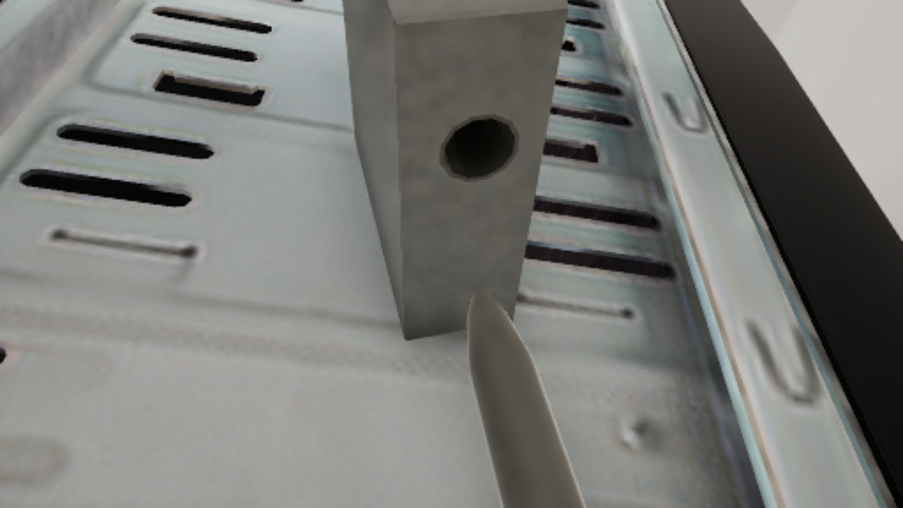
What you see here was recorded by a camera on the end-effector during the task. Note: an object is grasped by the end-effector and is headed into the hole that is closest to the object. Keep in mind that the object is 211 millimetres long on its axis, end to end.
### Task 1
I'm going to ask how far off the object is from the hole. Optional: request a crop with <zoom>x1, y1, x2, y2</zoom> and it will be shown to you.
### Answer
<zoom>210, 8, 710, 508</zoom>
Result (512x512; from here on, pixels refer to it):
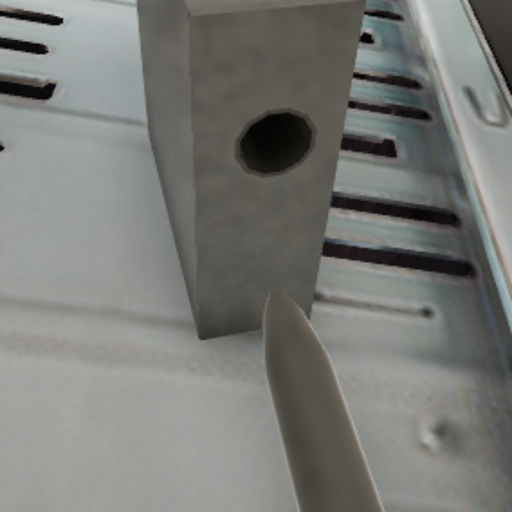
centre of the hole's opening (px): (275, 144)
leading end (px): (275, 293)
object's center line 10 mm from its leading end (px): (300, 378)
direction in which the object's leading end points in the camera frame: [-0.16, -0.61, 0.77]
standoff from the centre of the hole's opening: 14.4 mm
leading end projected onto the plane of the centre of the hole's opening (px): (237, 188)
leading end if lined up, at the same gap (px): (322, 248)
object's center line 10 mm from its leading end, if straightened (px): (310, 389)

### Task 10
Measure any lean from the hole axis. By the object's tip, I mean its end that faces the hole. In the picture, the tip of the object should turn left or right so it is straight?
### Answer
left

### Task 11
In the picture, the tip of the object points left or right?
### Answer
right

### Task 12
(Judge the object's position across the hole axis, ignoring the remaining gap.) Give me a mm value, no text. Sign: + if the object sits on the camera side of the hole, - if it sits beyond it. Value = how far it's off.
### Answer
-3.6

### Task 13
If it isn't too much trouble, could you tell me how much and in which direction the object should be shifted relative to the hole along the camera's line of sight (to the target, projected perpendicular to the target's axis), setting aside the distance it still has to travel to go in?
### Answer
3.6 mm toward the camera

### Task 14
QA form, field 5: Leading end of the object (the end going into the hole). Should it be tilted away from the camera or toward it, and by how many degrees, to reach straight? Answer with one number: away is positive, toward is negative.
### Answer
-11°

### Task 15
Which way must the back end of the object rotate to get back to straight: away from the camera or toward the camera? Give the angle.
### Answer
Away from the camera, 11°
